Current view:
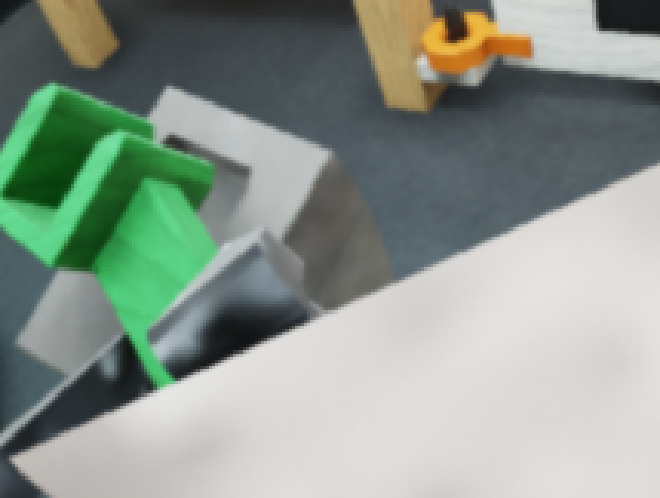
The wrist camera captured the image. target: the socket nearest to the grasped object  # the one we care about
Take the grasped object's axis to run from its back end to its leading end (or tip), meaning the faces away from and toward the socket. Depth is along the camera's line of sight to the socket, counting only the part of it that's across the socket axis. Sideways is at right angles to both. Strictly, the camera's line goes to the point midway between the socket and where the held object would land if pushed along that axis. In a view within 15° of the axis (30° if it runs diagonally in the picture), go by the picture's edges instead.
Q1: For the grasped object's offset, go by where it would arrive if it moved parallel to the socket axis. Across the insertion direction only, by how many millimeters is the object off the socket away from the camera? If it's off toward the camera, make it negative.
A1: -3.3 mm
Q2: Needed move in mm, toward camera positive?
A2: -3.3 mm
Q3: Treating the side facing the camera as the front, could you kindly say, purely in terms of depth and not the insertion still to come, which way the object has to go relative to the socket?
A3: Toward the back
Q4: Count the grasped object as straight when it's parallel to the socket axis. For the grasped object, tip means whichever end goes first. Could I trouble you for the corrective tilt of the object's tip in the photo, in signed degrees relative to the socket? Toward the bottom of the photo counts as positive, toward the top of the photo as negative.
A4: +13.5°
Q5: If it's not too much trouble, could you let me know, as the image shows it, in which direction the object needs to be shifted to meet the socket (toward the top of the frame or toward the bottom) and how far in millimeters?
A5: Toward the top of the frame, 1.5 mm
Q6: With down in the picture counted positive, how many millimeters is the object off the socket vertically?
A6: 1.5 mm
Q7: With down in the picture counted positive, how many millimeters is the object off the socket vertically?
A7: 1.5 mm
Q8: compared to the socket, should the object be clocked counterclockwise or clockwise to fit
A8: counterclockwise
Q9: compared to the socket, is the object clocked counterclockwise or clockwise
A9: clockwise
